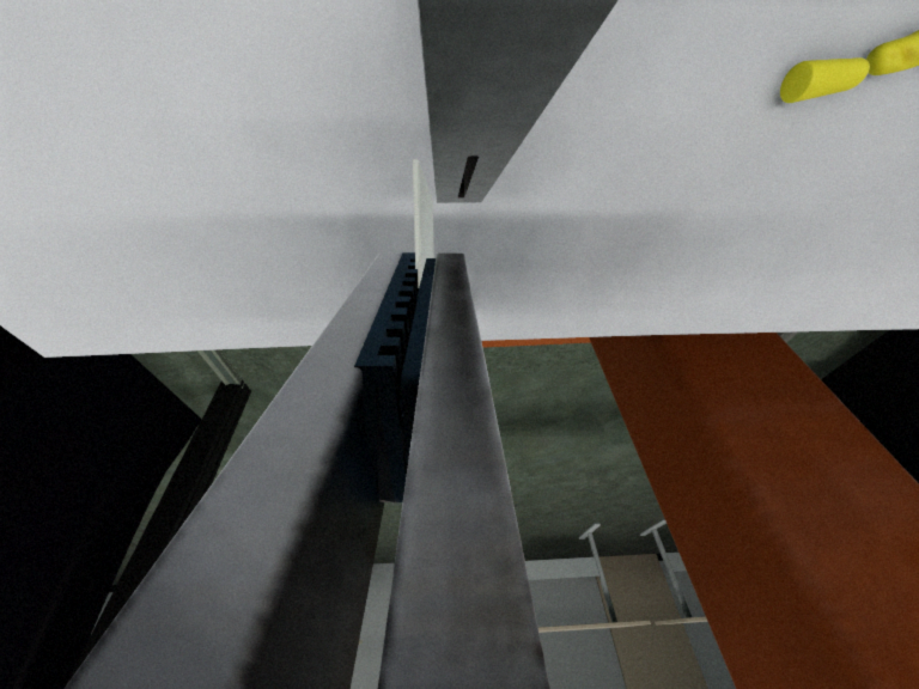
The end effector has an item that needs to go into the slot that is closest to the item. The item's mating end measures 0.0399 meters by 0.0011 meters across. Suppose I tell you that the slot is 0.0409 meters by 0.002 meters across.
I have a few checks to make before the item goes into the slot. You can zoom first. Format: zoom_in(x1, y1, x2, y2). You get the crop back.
zoom_in(320, 70, 510, 260)
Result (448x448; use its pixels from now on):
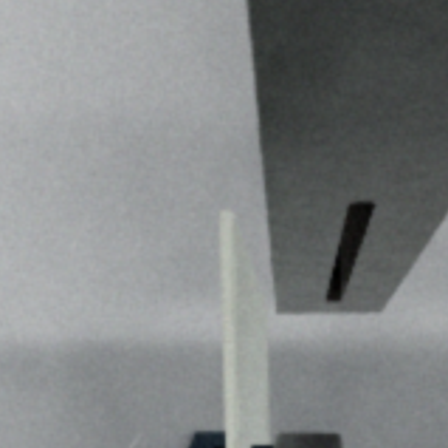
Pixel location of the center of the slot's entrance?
[344, 264]
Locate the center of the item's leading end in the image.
[249, 267]
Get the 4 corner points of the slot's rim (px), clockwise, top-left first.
[349, 202], [376, 202], [341, 301], [325, 301]
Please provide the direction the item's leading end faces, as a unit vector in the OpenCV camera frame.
[0.01, -0.96, -0.26]
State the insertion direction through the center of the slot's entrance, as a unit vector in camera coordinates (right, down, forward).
[-0.01, -0.97, -0.24]
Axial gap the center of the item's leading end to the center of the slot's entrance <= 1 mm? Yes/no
Yes
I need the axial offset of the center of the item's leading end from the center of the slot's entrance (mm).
1 mm
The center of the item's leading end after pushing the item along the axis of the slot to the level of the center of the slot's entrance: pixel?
[249, 257]
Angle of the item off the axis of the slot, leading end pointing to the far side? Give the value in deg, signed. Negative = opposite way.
-1
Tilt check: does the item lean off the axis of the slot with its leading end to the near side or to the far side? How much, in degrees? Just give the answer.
Near side, 1°
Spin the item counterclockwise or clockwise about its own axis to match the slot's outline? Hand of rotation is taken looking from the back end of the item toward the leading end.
Clockwise
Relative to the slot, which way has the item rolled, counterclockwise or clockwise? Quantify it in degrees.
Counterclockwise, 2°
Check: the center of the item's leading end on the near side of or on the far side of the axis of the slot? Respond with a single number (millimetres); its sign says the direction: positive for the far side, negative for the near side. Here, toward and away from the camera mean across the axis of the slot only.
-3
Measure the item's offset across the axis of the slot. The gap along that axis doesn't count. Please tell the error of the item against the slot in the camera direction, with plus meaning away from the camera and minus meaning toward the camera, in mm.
-3 mm
